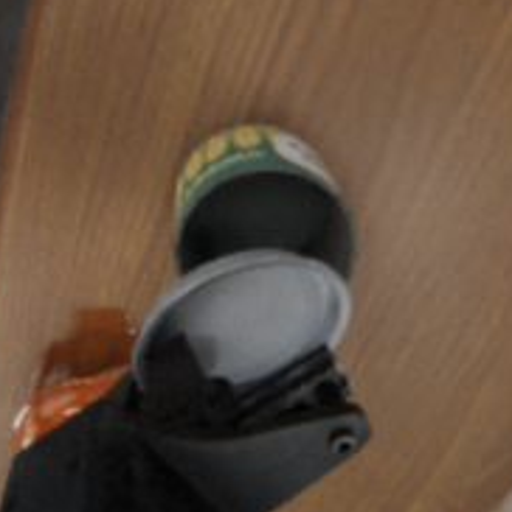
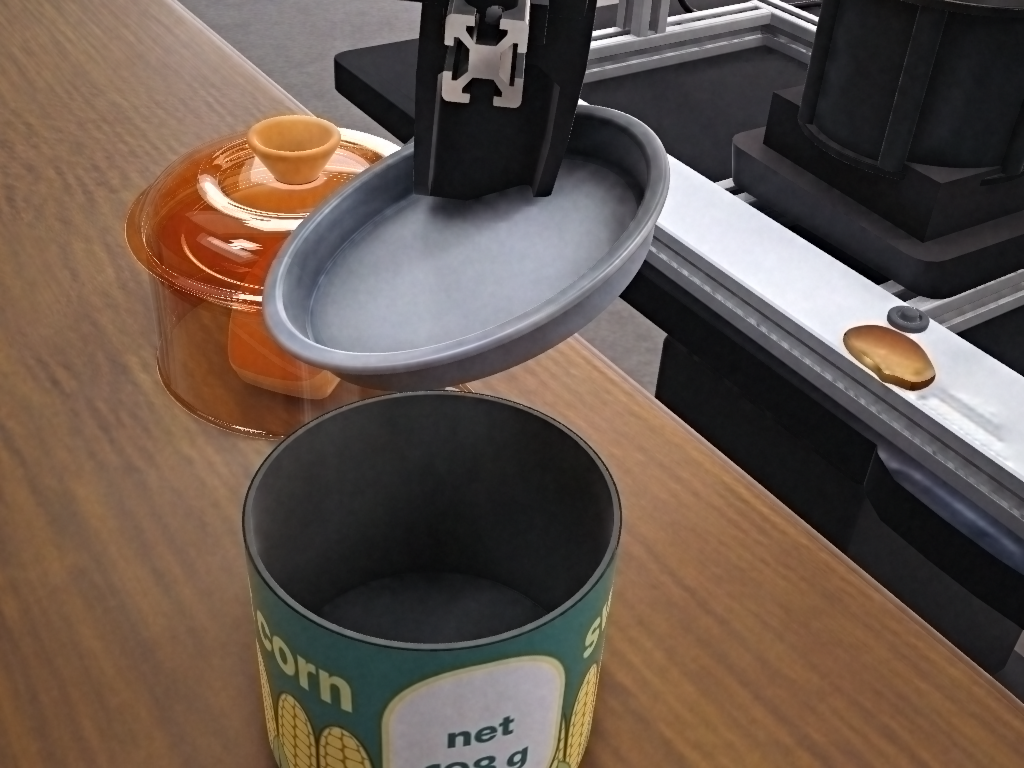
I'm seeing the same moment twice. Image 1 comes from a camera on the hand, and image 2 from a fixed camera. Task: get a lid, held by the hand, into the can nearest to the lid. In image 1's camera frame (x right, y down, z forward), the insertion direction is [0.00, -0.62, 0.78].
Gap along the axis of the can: 40.8 mm
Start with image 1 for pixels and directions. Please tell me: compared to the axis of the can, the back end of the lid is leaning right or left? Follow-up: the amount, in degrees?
Right, 13°
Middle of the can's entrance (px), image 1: (267,252)
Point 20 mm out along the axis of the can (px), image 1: (273,280)
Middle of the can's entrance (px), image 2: (434,504)
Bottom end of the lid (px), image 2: (476,264)
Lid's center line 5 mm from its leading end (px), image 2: (465,239)
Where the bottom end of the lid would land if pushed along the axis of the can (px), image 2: (468,458)
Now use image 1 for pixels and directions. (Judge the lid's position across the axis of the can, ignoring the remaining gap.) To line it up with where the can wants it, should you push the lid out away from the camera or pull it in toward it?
Pull in
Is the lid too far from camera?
Yes
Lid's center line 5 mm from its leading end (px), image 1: (242,336)
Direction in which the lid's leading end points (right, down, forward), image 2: [0.33, 0.72, 0.60]
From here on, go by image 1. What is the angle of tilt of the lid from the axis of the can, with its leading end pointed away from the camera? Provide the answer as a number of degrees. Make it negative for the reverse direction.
-19
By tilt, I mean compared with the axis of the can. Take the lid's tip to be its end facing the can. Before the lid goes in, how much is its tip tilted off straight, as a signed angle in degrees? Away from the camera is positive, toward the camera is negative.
-19°
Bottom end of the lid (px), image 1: (236,323)
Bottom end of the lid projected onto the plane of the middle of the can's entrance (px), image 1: (229,261)
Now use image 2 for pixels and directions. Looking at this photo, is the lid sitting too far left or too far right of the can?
It's sitting too far right.
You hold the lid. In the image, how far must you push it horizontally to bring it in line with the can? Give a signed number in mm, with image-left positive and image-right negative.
+5.8 mm
